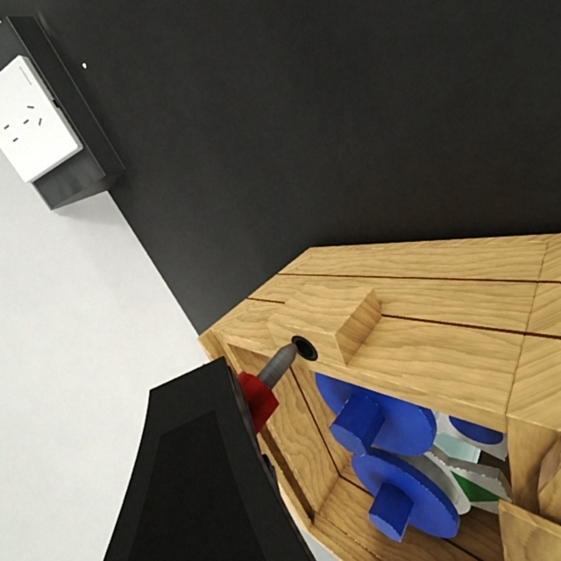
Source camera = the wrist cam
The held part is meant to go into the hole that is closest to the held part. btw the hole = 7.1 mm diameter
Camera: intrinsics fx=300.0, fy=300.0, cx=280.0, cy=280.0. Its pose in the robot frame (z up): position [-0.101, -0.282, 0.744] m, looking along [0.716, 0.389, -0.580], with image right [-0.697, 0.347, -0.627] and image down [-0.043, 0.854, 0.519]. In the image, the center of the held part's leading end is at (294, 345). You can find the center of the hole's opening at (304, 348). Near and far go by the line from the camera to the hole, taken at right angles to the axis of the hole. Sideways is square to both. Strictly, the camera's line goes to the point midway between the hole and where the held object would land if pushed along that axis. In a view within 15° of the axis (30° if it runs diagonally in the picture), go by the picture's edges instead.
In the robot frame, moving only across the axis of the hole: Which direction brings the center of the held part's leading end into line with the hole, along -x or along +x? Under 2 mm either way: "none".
none
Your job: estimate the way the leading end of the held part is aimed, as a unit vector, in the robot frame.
[0.02, -0.07, -1.00]
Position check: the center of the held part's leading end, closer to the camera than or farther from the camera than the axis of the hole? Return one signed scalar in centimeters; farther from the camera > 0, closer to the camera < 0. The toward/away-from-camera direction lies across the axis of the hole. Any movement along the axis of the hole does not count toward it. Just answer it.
-0.22
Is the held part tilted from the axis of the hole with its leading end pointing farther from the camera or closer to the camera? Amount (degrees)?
2° closer
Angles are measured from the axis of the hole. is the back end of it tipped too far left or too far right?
right
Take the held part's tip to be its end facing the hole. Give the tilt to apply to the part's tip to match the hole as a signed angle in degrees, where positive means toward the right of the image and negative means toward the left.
+3°
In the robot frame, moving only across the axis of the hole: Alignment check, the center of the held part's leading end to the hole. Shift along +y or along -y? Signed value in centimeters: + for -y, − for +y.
-0.37
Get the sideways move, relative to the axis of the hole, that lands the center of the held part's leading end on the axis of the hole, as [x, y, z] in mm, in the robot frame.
[-0.3, 3.7, 0.0]
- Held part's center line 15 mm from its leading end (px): (265, 381)
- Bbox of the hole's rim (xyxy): [295, 339, 313, 357]
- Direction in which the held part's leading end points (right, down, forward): [0.59, -0.58, 0.56]
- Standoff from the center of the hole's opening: 0.31 cm
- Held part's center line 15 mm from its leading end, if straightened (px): (263, 378)
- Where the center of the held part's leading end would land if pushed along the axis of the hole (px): (299, 339)
